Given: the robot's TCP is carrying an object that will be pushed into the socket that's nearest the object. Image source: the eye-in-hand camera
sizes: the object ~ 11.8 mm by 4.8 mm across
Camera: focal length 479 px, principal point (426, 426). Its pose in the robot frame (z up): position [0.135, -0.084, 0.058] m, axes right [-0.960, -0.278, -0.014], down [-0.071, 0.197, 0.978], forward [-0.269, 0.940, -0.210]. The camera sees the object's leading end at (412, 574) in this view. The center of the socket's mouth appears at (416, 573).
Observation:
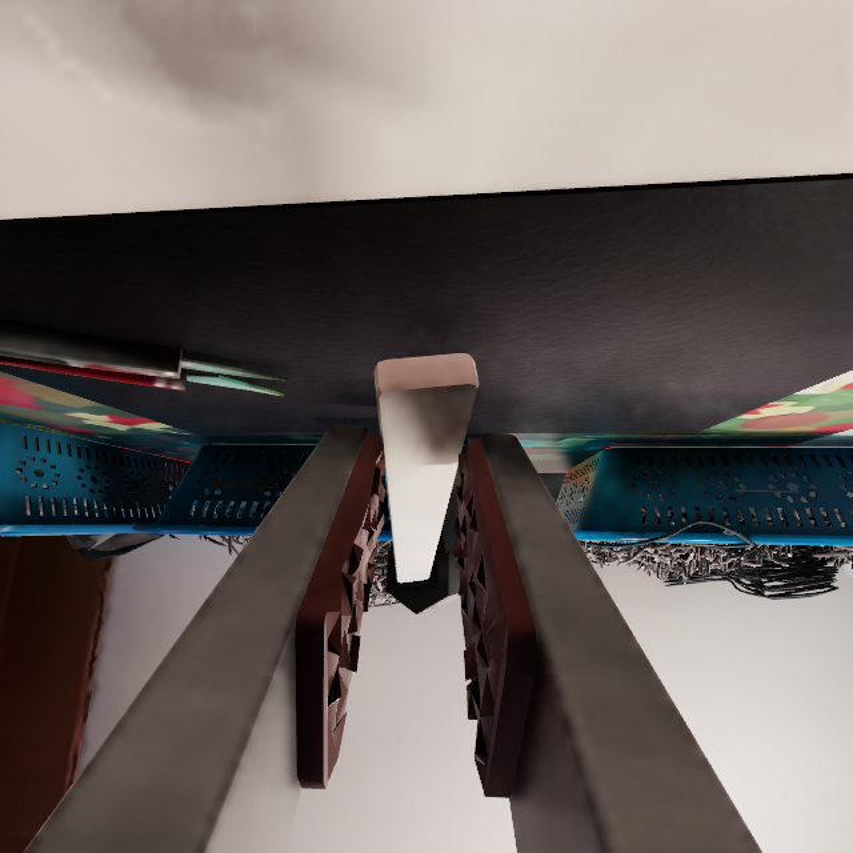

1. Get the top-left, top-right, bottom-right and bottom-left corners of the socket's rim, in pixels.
(397, 559), (437, 561), (437, 588), (396, 585)

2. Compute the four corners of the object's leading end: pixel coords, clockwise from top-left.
(395, 570), (427, 566), (429, 579), (397, 583)

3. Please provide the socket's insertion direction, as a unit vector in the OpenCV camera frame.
[0.40, 0.20, 0.90]

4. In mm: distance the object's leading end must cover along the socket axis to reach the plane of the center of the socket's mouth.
4.3 mm

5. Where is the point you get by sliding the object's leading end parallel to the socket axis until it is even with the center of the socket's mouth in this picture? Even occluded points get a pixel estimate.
(417, 574)

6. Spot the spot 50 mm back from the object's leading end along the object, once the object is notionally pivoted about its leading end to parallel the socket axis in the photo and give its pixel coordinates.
(334, 589)

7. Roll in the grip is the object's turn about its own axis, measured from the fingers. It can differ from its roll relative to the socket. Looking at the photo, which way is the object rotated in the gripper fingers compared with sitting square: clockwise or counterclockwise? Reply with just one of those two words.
counterclockwise

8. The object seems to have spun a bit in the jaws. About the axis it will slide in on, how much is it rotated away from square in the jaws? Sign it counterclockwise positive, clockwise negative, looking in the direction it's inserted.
10°

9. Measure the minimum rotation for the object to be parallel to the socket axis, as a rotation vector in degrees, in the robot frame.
[-11, -10, 25]

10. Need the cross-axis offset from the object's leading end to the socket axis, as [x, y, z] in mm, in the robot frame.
[0.3, 0.3, -0.2]

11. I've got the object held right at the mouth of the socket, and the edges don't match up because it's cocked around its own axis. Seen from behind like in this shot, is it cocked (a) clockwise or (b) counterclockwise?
b

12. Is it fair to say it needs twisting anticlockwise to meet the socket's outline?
No

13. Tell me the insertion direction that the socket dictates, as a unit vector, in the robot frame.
[-0.64, 0.77, 0.00]

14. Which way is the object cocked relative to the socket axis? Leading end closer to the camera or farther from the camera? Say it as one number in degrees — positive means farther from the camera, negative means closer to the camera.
+28

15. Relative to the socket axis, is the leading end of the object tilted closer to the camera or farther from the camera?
farther

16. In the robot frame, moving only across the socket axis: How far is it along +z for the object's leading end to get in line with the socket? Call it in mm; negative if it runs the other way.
-0.2

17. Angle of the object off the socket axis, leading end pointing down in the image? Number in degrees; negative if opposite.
+9

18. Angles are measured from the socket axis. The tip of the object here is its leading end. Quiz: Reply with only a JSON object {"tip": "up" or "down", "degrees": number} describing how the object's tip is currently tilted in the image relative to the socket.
{"tip": "down", "degrees": 9}
